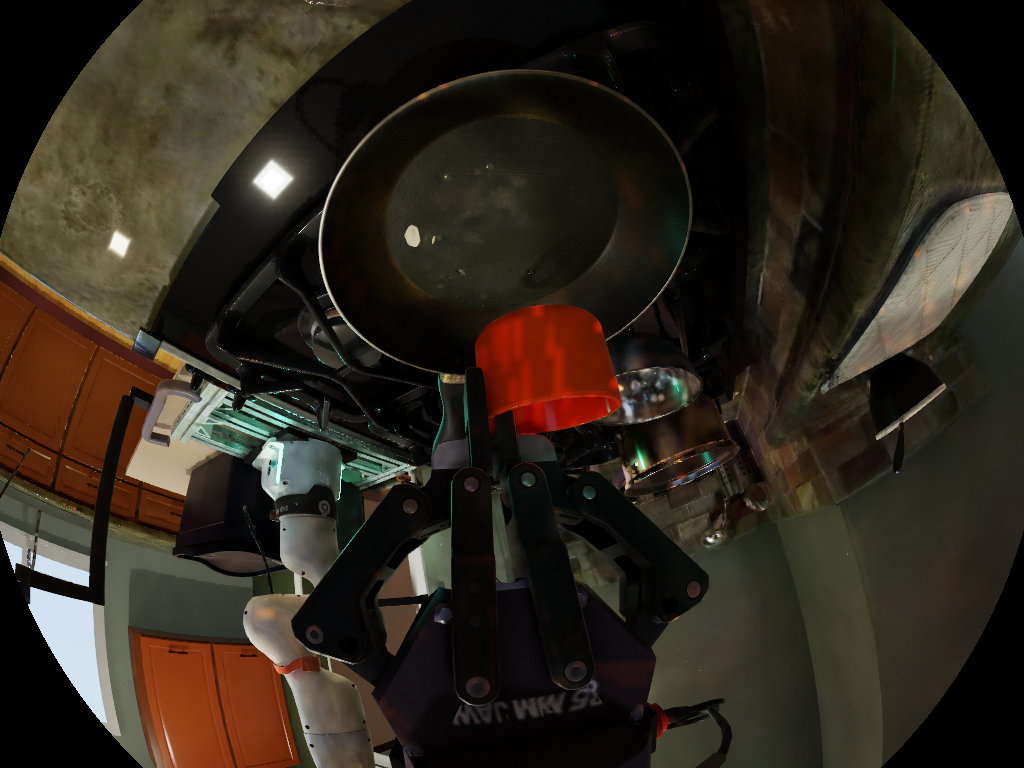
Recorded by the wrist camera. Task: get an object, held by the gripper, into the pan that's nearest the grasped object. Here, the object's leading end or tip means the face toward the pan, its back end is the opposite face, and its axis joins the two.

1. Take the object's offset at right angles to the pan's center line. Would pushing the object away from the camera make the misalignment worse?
No

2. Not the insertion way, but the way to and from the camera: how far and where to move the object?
11.0 mm farther from the camera

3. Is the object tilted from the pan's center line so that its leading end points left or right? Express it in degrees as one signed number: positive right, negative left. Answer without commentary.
6

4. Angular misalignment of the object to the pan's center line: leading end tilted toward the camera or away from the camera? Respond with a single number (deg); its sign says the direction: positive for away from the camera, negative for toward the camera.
-12
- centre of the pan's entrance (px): [516, 266]
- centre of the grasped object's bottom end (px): [537, 333]
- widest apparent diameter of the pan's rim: 368 px
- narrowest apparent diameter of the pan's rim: 293 px
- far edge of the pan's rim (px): [548, 364]
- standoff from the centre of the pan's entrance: 55.1 mm
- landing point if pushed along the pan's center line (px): [511, 251]
